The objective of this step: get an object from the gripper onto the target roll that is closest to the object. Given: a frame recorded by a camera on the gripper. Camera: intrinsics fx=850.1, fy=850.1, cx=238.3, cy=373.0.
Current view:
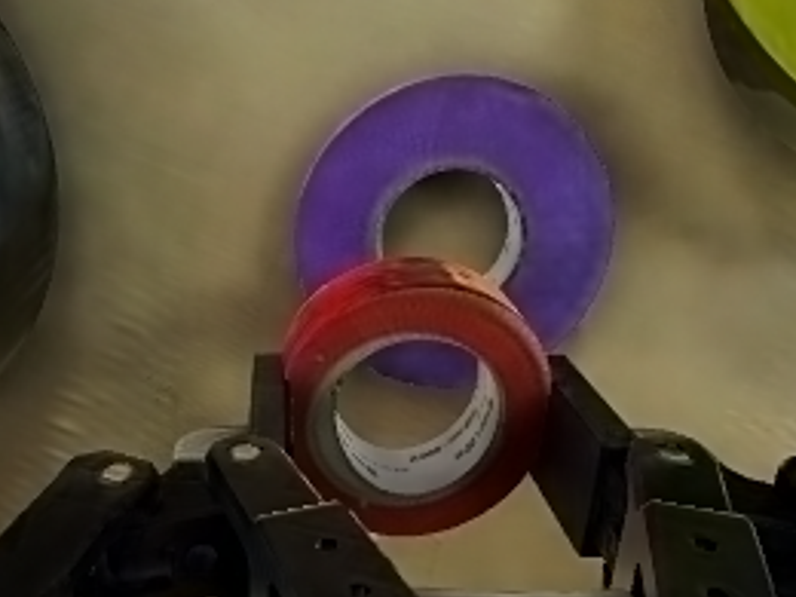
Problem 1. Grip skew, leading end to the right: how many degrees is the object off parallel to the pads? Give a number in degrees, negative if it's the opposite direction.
0
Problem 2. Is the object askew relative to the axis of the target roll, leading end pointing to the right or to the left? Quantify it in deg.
6° left
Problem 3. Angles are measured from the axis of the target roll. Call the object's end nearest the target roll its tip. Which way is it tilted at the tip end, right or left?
left
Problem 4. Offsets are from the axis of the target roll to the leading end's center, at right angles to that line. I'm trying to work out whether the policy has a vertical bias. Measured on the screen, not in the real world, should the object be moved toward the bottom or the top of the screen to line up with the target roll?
Top
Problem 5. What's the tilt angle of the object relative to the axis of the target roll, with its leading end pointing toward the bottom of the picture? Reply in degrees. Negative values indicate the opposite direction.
-7
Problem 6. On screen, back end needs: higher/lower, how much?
Higher, 7°
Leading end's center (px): (401, 380)
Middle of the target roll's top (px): (452, 241)
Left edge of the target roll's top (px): (294, 237)
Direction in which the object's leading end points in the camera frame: [0.02, -0.43, 0.90]
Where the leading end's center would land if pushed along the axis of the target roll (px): (393, 328)
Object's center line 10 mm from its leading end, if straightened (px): (403, 397)
